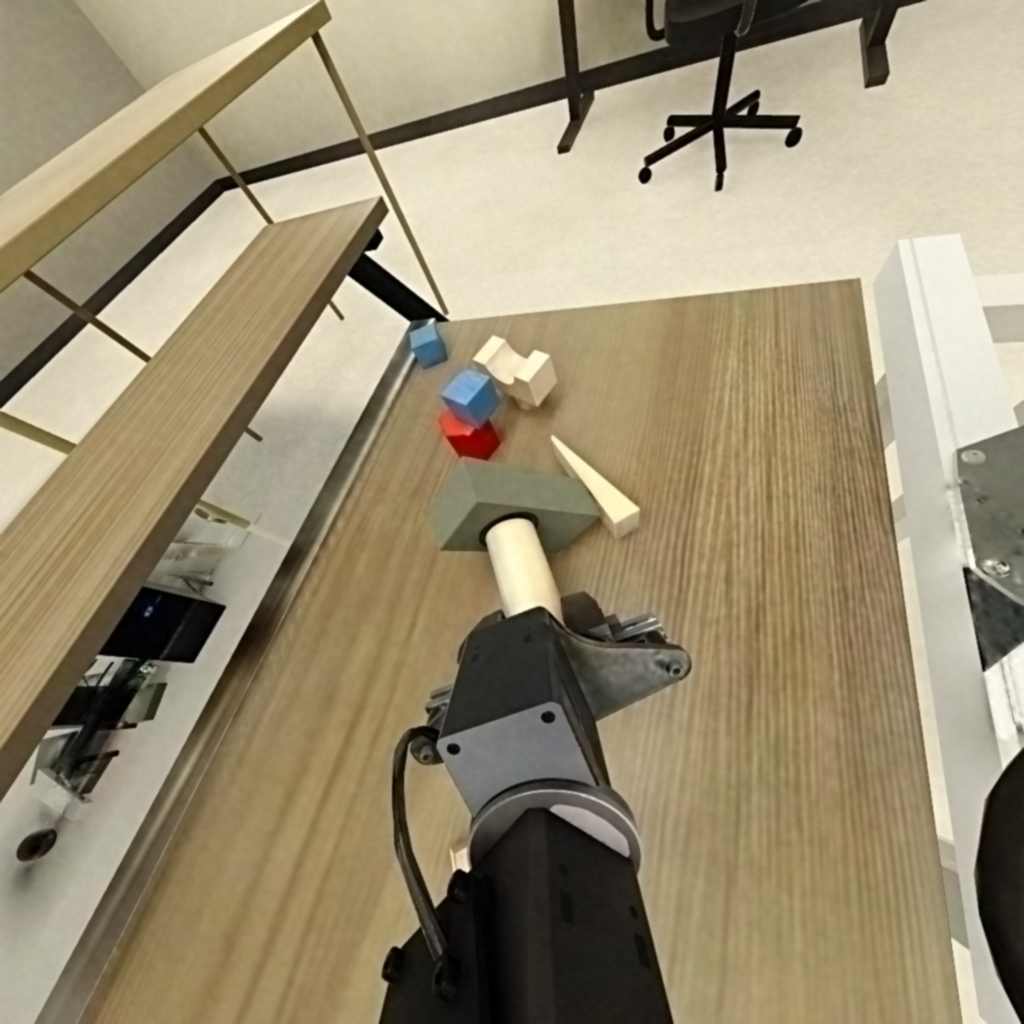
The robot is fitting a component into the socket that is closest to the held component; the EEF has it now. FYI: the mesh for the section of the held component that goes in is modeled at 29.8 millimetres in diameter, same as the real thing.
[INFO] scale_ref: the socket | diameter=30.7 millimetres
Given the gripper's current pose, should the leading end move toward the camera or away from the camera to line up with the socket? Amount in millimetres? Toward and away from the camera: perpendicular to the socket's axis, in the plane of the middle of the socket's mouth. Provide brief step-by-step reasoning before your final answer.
Leading end at [509, 532], socket at [509, 531]
Gap along the axis ≈ 2.8 mm
Pushed straight in, it lands at [508, 528]
Its miss has a component of 2.6 px toward the camera
Scale that way ≈ 0.8 px/mm
Offset = 2.6 / 0.8 = 3.2 mm
=> away, 3.2 mm
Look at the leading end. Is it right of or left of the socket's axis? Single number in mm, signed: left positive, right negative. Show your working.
Leading end at [509, 532], socket at [509, 531]
Gap along the axis ≈ 2.8 mm
Pushed straight in, it lands at [508, 528]
Its miss has a component of 0.1 px left
Scale that way ≈ 1.68 px/mm
Offset = 0.1 / 1.68 = 0.1 mm
=> 0.1
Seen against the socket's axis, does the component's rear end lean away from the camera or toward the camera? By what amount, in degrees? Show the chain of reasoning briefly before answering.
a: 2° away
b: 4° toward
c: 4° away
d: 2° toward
If it were straight, the component would be seen about 62° from end-on
It's seen about 60° from end-on
Its rear end leans 62 - 60 = 2° toward the camera, so its leading end points away from the camera
=> d
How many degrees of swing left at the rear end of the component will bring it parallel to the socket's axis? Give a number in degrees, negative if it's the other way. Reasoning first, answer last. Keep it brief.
Leading end at [509, 532]
30 mm back along its center line: [524, 578]
If it were straight, that would be at [526, 578]
The difference has a component of 2.2 px left
At about 1.83 px/mm, that's 2.2 / 1.83 = 1.2 mm
Its rear end leans asin(1.2 / 30) = 2° that way, so its leading end points right
=> -2
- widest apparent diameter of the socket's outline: 51 px
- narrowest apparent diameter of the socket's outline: 24 px
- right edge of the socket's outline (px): [533, 522]
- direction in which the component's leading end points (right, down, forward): [-0.26, -0.80, 0.54]
